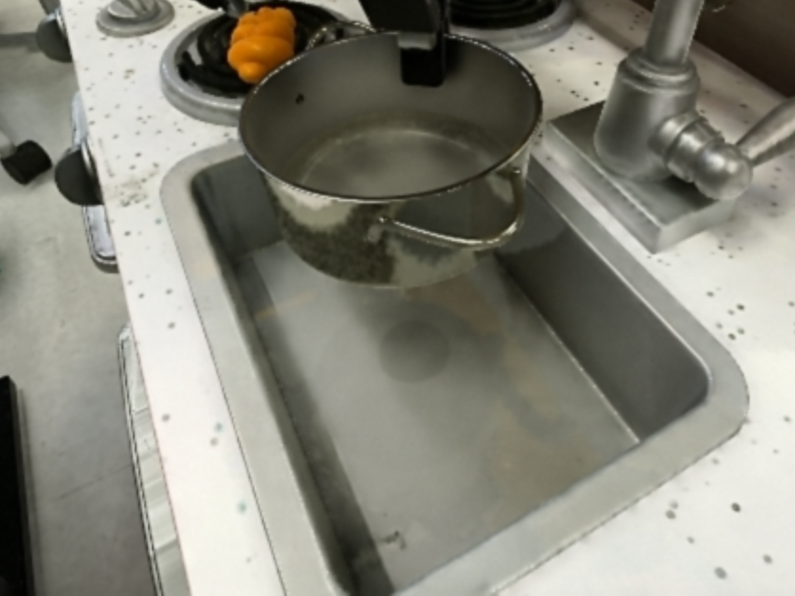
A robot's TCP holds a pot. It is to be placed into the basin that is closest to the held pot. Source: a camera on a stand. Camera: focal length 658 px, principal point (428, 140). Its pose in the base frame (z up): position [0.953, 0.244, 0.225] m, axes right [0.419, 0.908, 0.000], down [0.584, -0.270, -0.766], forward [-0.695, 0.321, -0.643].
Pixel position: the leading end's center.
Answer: (400, 204)

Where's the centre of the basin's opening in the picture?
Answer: (412, 263)

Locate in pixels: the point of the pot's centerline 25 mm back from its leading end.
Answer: (396, 165)

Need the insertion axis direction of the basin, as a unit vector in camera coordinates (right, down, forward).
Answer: [0.00, 0.77, 0.64]

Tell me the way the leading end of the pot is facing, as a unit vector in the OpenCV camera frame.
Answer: [0.05, 0.79, 0.61]

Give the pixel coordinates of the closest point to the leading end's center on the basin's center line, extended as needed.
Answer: (412, 253)

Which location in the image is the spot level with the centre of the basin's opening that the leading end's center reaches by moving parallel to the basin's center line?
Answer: (401, 214)

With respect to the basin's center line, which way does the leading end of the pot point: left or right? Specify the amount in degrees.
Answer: 3° right

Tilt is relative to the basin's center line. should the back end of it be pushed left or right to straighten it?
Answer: right

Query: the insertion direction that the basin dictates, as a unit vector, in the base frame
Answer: [0.00, 0.00, -1.00]

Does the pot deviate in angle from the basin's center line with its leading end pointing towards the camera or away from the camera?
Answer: Towards

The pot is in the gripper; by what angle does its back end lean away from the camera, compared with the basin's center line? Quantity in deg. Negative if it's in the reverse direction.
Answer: 3

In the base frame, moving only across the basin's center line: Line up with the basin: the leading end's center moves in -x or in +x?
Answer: +x

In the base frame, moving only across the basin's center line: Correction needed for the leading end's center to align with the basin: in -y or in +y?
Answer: -y

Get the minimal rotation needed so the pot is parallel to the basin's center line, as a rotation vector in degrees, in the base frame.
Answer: [-1, 4, 0]

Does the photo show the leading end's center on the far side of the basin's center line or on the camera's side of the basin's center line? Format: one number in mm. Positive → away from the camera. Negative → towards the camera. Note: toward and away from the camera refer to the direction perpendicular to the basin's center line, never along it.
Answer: 31.5

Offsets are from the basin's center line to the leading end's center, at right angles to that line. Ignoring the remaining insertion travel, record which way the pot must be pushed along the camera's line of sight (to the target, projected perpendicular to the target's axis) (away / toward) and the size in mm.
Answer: Toward, 31.5 mm

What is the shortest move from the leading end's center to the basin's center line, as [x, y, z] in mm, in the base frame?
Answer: [31.0, -7.3, 0.0]
